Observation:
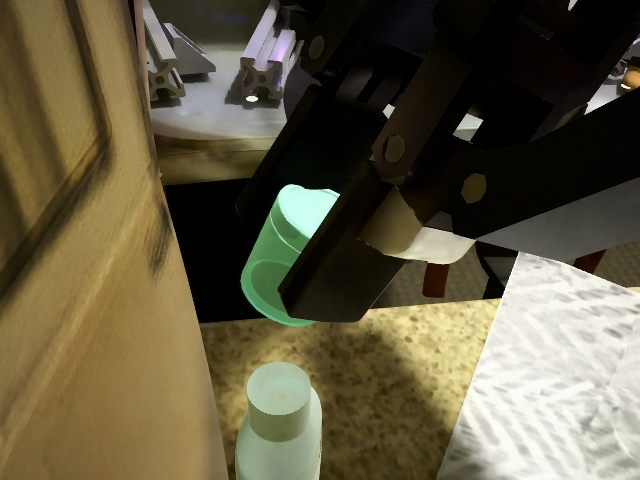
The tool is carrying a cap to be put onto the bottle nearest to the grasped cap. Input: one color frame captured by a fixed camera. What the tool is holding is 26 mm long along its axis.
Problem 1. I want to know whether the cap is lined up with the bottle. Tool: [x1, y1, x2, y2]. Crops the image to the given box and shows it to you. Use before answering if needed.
[160, 160, 450, 450]
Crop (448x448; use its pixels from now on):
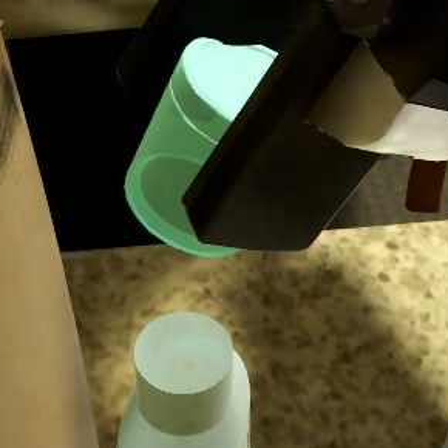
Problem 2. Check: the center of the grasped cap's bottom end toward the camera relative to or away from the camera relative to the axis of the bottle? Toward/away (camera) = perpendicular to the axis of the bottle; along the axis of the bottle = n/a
Away
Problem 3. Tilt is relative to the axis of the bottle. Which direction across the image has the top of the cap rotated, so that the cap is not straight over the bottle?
Right
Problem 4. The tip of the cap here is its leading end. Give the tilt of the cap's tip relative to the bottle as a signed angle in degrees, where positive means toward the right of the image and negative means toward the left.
-21°
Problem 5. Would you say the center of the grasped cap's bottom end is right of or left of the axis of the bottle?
Right
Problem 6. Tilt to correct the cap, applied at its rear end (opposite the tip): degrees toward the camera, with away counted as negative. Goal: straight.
3°
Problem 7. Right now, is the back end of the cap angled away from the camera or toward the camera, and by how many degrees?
Away from the camera, 3 degrees
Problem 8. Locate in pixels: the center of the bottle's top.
(184,351)
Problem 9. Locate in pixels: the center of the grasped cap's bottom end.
(191,203)
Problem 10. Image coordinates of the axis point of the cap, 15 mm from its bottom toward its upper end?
(227,135)
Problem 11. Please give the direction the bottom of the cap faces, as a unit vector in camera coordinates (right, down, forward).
[-0.39, 0.73, 0.56]
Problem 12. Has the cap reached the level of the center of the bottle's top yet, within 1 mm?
No
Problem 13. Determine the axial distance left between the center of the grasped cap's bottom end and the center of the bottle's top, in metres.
0.0327
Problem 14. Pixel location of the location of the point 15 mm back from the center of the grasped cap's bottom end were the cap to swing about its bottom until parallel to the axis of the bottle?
(191,133)
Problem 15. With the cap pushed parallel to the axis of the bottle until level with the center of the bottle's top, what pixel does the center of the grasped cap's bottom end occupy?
(189,331)
